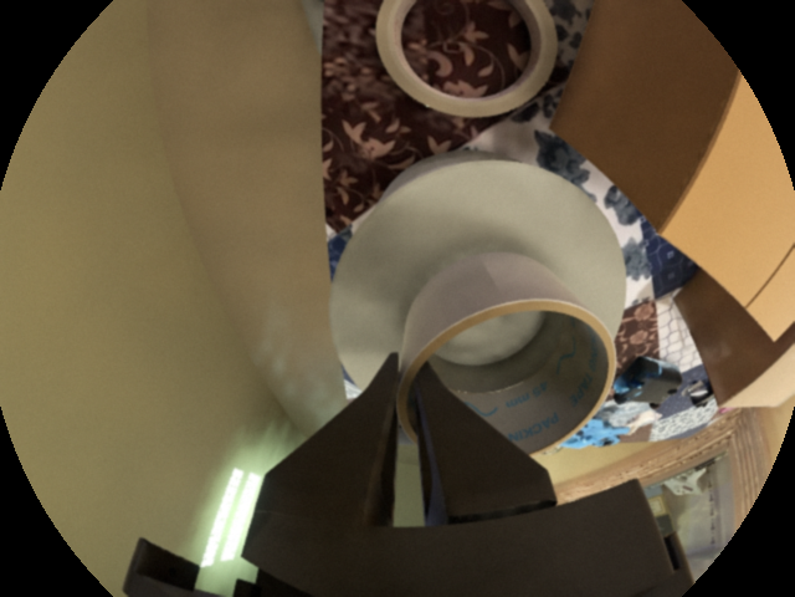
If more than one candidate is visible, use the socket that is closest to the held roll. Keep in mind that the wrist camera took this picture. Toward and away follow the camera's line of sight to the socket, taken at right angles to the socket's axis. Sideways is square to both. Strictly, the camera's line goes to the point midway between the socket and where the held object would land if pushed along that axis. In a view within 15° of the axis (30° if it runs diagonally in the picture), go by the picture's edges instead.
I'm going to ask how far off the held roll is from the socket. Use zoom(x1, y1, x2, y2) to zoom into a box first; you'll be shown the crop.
zoom(340, 140, 690, 490)
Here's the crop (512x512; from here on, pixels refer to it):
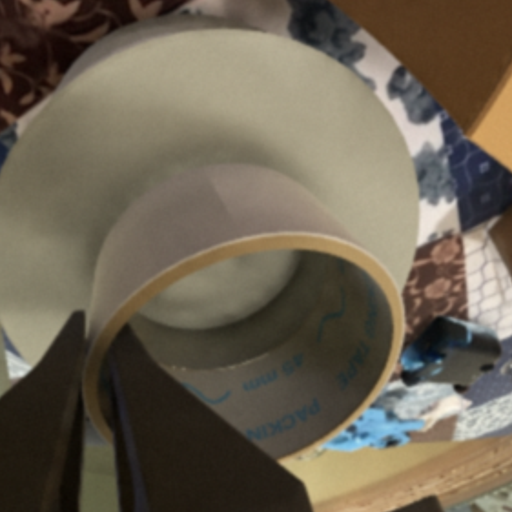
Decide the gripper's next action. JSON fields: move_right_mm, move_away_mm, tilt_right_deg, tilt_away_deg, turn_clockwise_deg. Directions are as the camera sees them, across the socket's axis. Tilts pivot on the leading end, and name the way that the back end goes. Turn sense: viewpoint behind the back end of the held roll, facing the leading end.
{"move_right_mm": 0.4, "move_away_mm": 4.2, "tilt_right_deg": 0, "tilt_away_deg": 1, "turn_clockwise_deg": 0}
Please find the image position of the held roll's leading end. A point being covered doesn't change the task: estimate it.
(221, 287)
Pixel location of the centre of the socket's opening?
(221, 283)
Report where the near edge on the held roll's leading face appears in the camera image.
(178, 173)
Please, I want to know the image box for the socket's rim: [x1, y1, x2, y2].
[99, 166, 331, 369]
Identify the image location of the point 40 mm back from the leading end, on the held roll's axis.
(250, 373)
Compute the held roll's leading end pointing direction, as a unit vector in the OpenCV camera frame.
[0.09, -0.43, 0.90]
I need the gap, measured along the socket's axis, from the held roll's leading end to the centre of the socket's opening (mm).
8 mm
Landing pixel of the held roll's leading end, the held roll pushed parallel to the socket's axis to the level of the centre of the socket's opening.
(217, 274)
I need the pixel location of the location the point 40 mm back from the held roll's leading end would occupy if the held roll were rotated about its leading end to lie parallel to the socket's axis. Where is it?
(250, 375)
